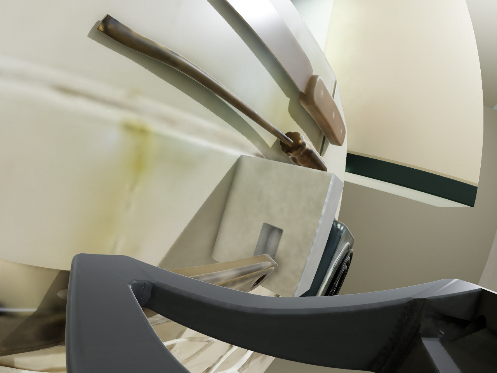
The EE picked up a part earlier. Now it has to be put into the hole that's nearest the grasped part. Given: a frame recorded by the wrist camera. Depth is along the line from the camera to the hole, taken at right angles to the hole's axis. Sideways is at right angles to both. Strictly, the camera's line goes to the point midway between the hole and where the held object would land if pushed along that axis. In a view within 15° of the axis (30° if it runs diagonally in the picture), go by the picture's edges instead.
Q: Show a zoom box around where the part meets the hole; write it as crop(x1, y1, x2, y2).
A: crop(160, 190, 320, 350)
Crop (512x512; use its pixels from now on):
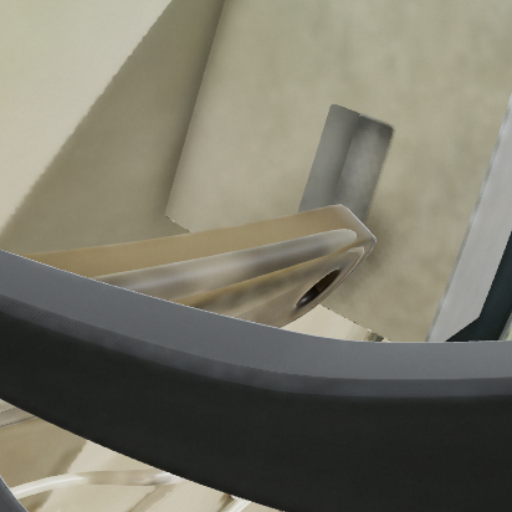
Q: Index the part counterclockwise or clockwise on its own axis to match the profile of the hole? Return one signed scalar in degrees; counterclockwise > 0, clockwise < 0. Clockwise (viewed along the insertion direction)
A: 23
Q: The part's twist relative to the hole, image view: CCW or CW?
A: CW
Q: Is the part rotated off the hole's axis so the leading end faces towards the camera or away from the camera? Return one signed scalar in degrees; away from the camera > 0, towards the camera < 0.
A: 6
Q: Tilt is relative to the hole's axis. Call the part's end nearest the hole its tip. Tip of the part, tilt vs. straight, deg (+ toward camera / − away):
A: -6°
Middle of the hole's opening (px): (340, 185)
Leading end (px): (335, 259)
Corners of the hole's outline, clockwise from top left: (331, 102), (395, 126), (348, 269), (288, 239)
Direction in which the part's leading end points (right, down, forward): [0.47, 0.21, 0.86]
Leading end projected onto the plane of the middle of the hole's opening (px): (351, 254)
